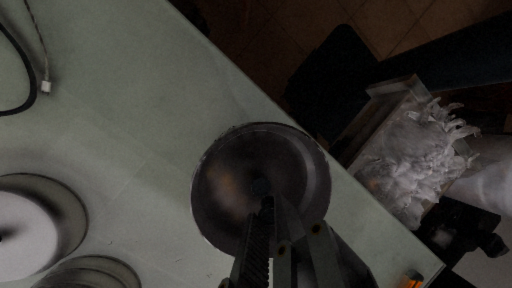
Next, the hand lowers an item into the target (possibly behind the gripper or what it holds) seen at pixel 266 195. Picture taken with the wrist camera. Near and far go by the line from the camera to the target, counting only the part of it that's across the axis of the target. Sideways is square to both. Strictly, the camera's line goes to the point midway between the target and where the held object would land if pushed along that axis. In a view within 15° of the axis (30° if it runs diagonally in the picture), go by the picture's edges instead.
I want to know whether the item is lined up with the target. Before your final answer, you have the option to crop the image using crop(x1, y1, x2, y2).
crop(130, 48, 370, 288)
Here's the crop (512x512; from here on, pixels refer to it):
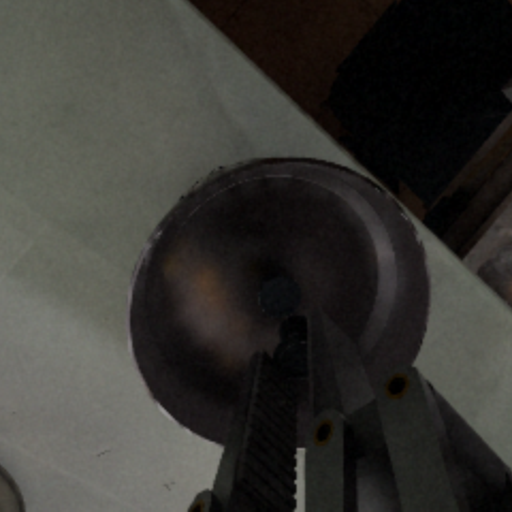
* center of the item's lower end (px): (295, 328)
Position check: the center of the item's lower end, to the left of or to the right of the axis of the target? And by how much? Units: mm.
left, 1 mm
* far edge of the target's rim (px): (345, 429)
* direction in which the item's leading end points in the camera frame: [-0.09, -0.41, 0.91]
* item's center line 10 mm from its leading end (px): (299, 346)
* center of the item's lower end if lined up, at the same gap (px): (297, 328)
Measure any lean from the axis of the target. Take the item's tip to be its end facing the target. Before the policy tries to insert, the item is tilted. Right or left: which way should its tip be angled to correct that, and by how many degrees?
Left, 10.0 degrees
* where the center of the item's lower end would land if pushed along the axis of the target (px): (289, 315)
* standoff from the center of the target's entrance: 13 mm
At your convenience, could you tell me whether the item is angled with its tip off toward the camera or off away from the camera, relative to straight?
Toward
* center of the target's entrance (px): (290, 315)
